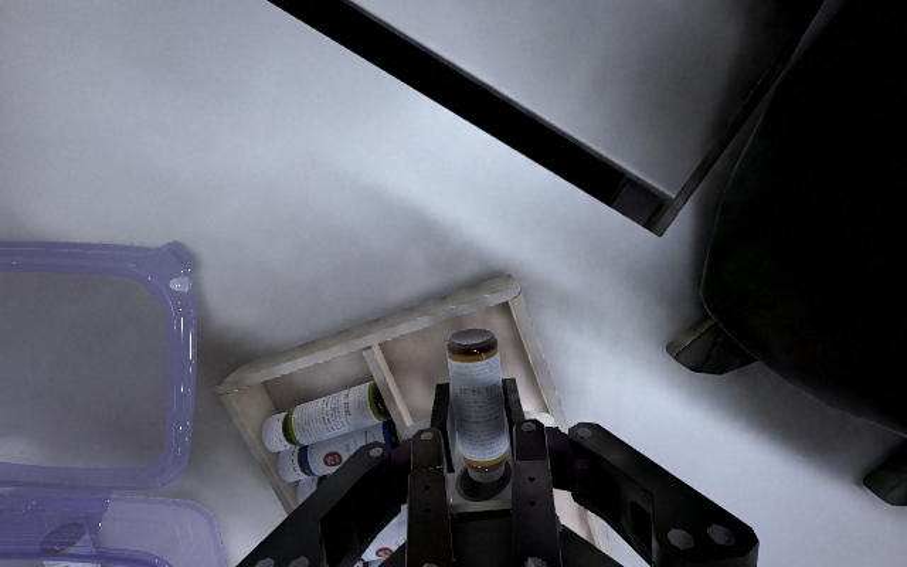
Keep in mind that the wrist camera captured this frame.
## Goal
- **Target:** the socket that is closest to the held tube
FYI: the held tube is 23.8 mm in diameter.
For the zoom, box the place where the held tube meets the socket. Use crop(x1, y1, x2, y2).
crop(330, 270, 570, 510)
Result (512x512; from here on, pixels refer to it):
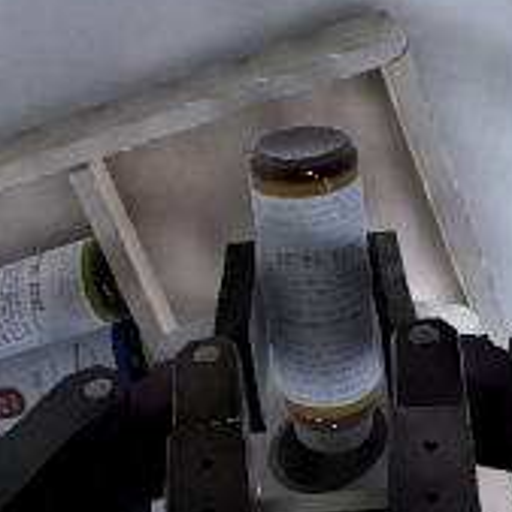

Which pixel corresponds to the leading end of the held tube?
(333, 424)

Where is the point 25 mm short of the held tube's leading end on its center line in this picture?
(322, 330)

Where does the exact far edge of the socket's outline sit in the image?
(313, 406)

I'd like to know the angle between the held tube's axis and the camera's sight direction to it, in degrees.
50.5 degrees

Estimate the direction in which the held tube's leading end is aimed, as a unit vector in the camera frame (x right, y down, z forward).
[0.12, 0.97, 0.23]

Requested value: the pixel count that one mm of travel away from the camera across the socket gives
3.1

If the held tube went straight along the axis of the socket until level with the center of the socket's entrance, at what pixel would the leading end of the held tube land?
(336, 431)

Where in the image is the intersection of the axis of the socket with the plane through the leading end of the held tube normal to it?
(324, 433)

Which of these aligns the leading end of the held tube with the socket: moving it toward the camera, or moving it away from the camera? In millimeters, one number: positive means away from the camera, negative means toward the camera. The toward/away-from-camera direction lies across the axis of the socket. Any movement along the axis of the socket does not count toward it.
-1.5

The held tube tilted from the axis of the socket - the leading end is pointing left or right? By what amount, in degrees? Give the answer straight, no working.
left, 12.9 degrees

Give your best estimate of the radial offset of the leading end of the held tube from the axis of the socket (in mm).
3.1 mm

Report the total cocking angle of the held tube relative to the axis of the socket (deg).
13.0 degrees
